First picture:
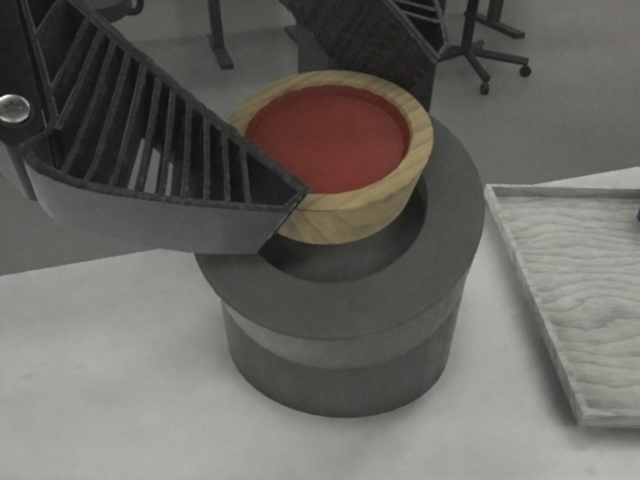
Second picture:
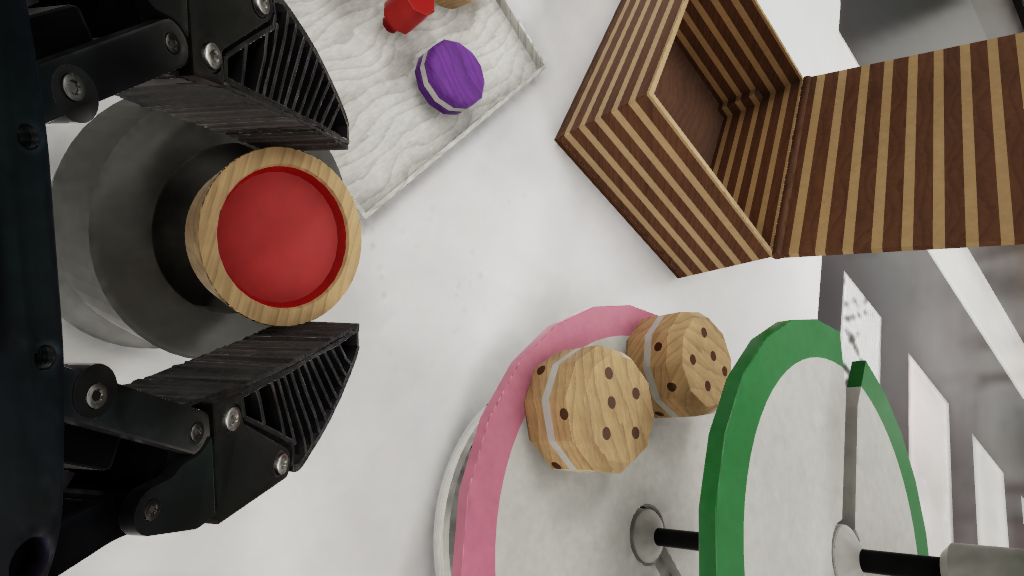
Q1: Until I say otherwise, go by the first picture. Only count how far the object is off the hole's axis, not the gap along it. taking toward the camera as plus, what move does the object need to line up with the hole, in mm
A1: -1 mm
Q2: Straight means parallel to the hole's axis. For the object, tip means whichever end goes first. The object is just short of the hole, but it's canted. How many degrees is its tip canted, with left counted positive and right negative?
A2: +4°
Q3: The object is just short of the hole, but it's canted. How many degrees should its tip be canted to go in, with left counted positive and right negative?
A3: -4°
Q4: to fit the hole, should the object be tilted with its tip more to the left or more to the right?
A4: right
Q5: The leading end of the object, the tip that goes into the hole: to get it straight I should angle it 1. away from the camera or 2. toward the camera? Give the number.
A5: 1
